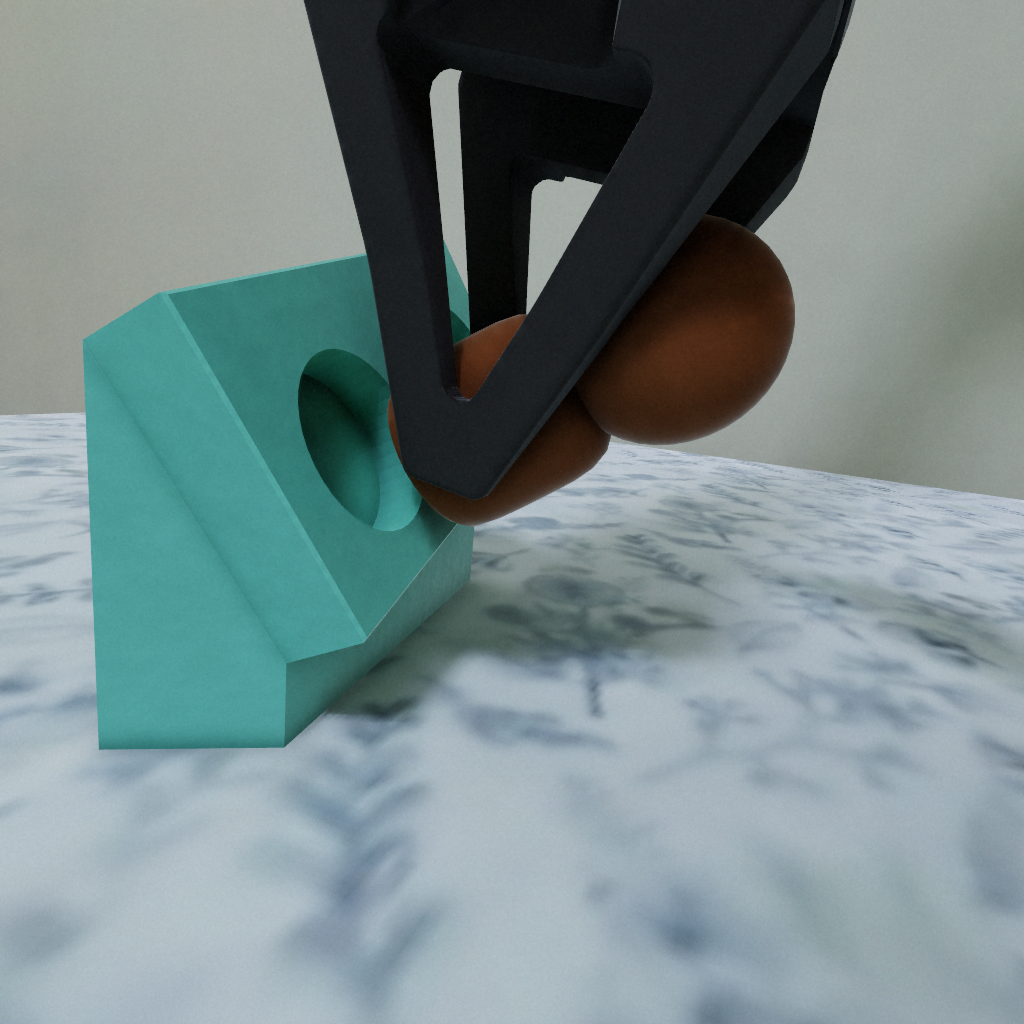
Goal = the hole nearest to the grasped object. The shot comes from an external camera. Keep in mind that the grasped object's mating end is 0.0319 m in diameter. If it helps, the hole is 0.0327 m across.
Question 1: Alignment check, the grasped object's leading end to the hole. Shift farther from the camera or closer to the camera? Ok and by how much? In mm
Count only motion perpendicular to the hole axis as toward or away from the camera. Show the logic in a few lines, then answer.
Leading end at [435, 454], hole at [367, 439]
Gap along the axis ≈ 3.8 mm
Pushed straight in, it lands at [418, 460]
Its miss has a component of 38.5 px farther from the camera
Scale that way ≈ 2.86 px/mm
Offset = 38.5 / 2.86 = 13.5 mm
Final answer: closer, 13.5 mm

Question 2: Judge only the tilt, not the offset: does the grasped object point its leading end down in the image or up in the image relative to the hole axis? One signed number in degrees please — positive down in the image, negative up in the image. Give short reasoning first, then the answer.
Leading end at [435, 454]
50 mm back along its center line: [683, 327]
If it were straight, that would be at [693, 355]
The difference has a component of 29.1 px up in the image
At about 6.26 px/mm, that's 29.1 / 6.26 = 4.6 mm
Its back end leans asin(4.6 / 50) = 5° that way, so its leading end points down in the image
Final answer: +5

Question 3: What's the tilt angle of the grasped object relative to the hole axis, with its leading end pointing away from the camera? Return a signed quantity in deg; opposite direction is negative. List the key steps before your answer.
If it were straight, the grasped object would be seen about 62° from end-on
It's seen about 65° from end-on
Its back end leans 65 - 62 = 3° farther from the camera, so its leading end points closer to the camera
Final answer: -3
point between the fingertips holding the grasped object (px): [480, 476]
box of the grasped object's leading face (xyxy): [383, 381, 479, 528]
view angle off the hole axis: 57°
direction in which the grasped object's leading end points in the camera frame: [-0.85, 0.38, 0.36]
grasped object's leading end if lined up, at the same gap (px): [385, 432]
